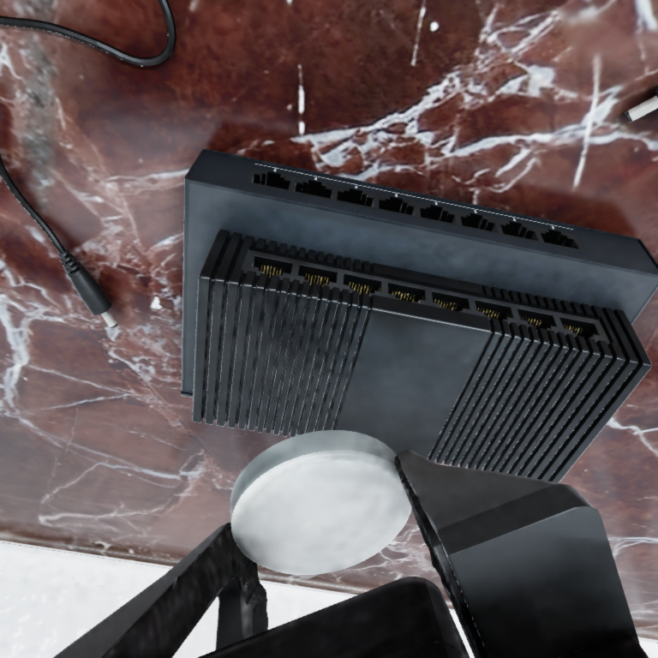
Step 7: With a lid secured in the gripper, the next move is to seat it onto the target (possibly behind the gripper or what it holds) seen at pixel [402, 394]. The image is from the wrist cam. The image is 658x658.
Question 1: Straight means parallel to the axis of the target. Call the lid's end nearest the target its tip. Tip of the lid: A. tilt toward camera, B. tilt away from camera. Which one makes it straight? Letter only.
A
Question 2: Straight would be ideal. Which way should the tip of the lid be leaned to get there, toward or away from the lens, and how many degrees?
Toward the lens, 7°
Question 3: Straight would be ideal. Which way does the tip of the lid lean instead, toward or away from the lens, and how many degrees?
Away from the lens, 7°
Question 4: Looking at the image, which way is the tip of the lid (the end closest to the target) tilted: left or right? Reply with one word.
left
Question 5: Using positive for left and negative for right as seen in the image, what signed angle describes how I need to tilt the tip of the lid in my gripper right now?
-14°
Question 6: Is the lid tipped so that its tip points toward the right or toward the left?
Its tip points toward the left.
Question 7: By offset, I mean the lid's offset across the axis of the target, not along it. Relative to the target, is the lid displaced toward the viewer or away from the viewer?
Toward the viewer
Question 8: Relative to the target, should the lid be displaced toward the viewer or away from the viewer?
Away from the viewer
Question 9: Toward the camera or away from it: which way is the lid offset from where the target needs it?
Toward
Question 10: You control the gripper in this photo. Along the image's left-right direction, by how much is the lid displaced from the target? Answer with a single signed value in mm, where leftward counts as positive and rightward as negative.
+24.0 mm
